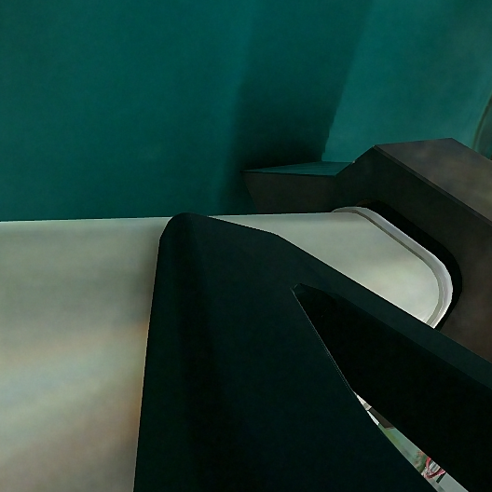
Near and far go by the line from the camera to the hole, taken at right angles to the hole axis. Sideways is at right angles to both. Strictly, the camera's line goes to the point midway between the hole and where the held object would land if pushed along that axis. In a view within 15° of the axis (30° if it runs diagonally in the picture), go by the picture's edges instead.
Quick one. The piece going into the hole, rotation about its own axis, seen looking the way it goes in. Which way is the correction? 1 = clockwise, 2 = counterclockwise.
2

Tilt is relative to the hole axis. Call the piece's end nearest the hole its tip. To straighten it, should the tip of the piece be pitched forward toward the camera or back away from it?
The tip should be pitched forward toward the camera.

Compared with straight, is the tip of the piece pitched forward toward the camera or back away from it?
The tip is pitched back away from the camera.

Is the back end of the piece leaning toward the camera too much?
Yes
